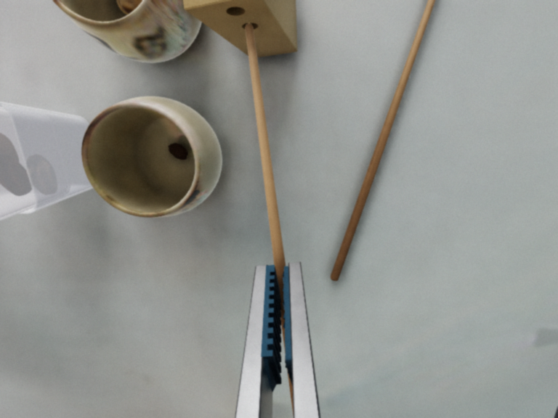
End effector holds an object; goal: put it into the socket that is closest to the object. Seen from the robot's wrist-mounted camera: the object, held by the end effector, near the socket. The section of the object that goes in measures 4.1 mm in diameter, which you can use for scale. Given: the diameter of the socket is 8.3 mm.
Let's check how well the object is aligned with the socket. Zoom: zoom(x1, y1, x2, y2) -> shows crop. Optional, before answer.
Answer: zoom(180, 0, 300, 120)
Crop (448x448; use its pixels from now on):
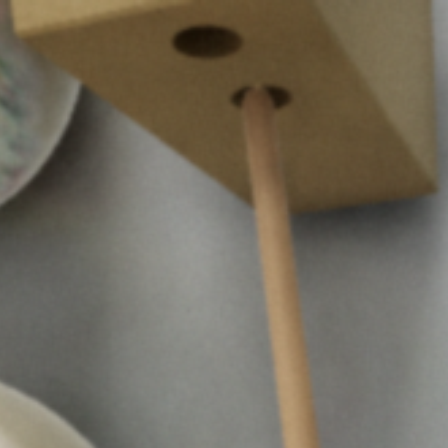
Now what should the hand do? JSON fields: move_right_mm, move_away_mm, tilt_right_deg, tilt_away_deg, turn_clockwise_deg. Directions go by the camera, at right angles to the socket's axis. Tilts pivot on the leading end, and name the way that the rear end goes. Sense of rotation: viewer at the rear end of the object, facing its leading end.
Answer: {"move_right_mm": -5.3, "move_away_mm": -2.4, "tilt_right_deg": -3, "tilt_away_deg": 10, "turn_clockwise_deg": 0}
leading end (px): (255, 90)
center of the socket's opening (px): (207, 42)
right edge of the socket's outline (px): (243, 41)
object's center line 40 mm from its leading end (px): (299, 426)
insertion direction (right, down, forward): [-0.06, -0.96, -0.28]
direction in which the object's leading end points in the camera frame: [-0.13, -0.99, -0.12]
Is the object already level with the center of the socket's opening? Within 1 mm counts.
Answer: no
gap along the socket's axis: 4.1 mm
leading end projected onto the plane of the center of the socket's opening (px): (252, 50)
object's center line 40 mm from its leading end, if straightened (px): (283, 436)
